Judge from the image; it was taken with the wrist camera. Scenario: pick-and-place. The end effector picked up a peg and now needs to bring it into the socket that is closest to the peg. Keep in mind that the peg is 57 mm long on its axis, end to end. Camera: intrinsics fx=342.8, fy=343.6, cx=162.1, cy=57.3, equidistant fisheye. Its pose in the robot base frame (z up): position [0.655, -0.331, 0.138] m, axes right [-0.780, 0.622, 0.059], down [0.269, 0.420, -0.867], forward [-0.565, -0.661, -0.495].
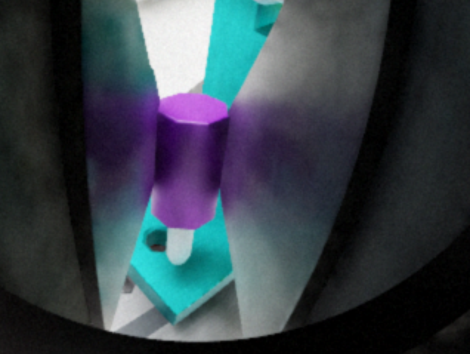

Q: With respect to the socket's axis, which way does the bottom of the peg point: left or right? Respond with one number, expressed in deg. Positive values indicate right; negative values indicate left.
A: 3

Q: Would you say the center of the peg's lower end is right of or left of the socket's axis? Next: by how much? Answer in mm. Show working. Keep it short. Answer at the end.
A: Bottom at (177,259), socket at (159,238)
Gap along the axis ≈ 2.6 mm
Pushed straight in, it lands at (176,262)
Its miss has a component of 21.1 px right
Scale that way ≈ 2.91 px/mm
Offset = 21.1 / 2.91 = 7.3 mm
Answer: Right, 7.3 mm

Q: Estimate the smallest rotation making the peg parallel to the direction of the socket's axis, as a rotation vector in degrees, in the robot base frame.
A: [-11, 8, 0]

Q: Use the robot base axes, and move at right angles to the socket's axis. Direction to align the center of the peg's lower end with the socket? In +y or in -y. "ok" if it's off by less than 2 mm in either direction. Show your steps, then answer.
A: Move right ≈ -7.2 mm, along [-0.69, 0.73, 0.00]
Move away from the camera ≈ 8.7 mm, along [-0.73, -0.69, 0.00]
y: -7.2 × 0.73 + 8.7 × -0.69 = -11.3 mm
Answer: -y

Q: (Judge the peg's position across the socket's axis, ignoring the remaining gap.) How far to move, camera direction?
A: 8.7 mm away from the camera.

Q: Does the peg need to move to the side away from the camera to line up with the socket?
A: Yes

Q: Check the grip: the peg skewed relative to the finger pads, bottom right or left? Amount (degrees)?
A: 0 degrees

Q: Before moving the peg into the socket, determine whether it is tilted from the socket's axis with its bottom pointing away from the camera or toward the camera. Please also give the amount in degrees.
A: Toward, 13 degrees

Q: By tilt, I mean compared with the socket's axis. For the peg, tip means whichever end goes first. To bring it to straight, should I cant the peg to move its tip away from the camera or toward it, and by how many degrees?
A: Tip away from the camera, 13°
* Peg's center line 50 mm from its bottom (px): (190,130)
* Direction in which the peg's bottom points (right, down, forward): [-0.04, 0.96, 0.28]
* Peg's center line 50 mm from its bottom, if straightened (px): (197,160)
